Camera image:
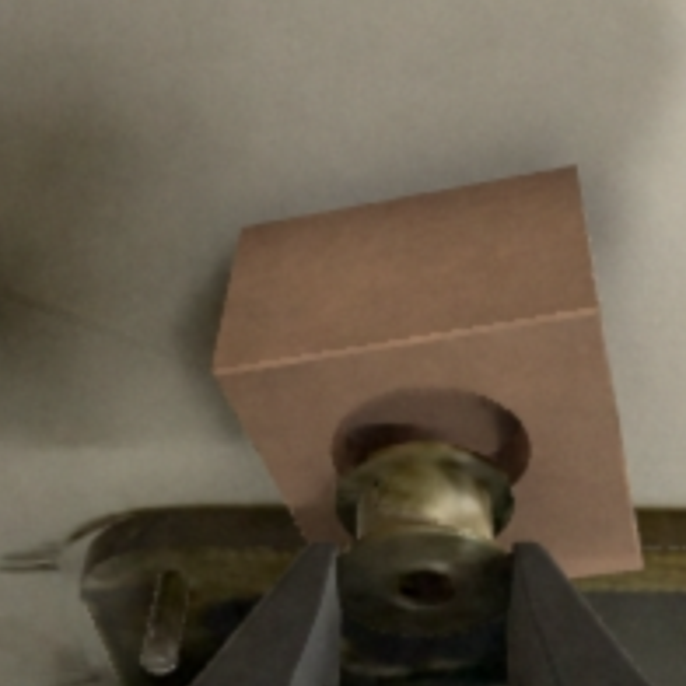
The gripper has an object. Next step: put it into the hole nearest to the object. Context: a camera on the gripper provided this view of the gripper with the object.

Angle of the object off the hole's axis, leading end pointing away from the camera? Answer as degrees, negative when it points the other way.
1
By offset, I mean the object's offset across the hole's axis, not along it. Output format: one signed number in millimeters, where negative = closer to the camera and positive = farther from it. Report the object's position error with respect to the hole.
5.0
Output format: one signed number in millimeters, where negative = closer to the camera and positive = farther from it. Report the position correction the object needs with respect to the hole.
-5.0
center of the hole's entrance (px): (430, 454)
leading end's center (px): (424, 500)
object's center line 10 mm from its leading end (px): (424, 575)
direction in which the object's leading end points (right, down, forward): [-0.01, -0.69, 0.72]
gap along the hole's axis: 2.7 mm
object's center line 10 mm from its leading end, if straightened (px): (423, 576)
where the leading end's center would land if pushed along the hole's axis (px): (425, 481)
